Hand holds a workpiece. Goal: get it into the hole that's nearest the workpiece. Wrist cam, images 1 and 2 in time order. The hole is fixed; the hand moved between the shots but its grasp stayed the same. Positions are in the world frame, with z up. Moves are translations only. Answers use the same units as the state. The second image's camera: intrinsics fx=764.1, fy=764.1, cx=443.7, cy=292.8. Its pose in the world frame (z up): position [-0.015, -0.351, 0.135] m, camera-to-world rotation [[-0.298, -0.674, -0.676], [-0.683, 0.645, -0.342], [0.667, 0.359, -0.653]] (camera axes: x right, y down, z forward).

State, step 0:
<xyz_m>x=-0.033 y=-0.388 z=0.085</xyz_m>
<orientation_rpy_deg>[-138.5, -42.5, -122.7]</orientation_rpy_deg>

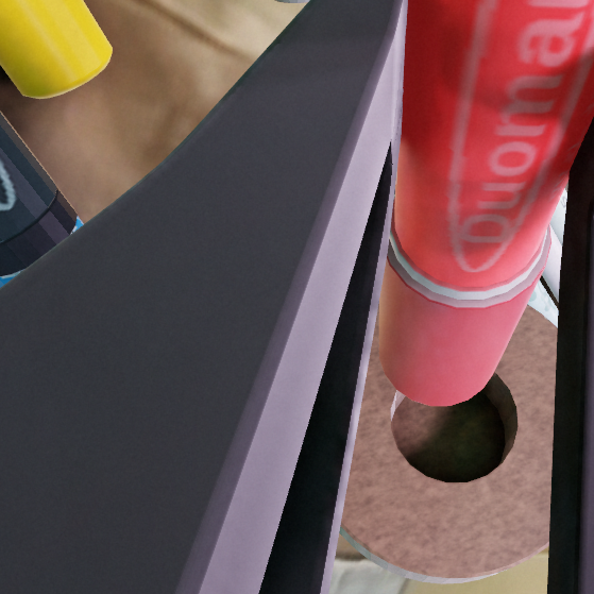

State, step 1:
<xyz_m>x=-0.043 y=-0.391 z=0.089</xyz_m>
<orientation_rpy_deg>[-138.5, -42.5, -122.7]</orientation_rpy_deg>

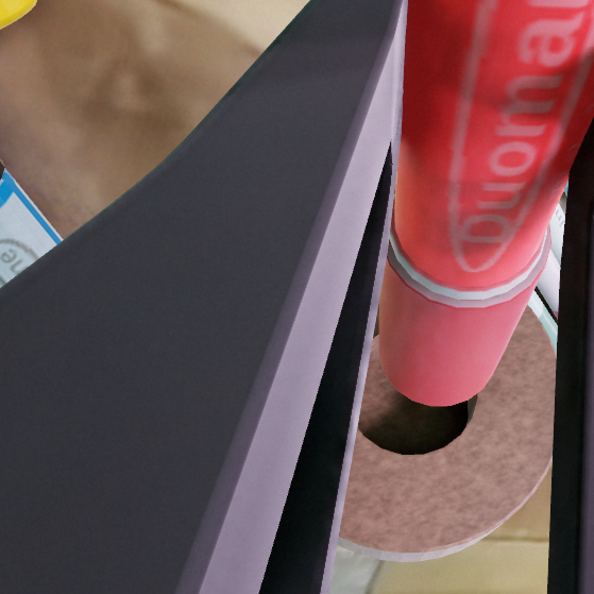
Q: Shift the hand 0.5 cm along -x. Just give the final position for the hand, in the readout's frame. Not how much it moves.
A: x=-0.048 y=-0.391 z=0.089

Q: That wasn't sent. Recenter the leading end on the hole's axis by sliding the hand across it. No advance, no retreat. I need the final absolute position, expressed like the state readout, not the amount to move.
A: x=-0.042 y=-0.387 z=0.088

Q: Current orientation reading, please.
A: [-138.5, -42.5, -122.7]

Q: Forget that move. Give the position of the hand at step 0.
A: x=-0.033 y=-0.388 z=0.085
